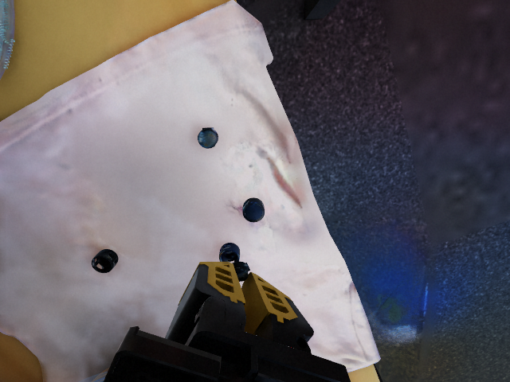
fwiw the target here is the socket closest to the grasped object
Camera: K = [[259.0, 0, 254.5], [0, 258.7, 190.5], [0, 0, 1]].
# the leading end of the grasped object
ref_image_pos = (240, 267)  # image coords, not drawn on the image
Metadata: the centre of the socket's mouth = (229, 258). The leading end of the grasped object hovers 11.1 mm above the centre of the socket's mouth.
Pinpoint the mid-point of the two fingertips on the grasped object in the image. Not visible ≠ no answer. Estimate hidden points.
(236, 275)
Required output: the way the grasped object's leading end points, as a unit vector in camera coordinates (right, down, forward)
[0.07, -0.51, 0.86]
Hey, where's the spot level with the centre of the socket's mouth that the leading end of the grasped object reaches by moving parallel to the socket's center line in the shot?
(240, 258)
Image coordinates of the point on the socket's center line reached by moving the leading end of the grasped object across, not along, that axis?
(228, 267)
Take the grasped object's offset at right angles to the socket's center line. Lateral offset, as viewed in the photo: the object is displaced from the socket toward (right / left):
Right
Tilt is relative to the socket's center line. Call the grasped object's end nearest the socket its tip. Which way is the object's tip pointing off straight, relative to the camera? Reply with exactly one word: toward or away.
toward
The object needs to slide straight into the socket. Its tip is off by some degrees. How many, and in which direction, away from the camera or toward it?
11 degrees, toward the camera.
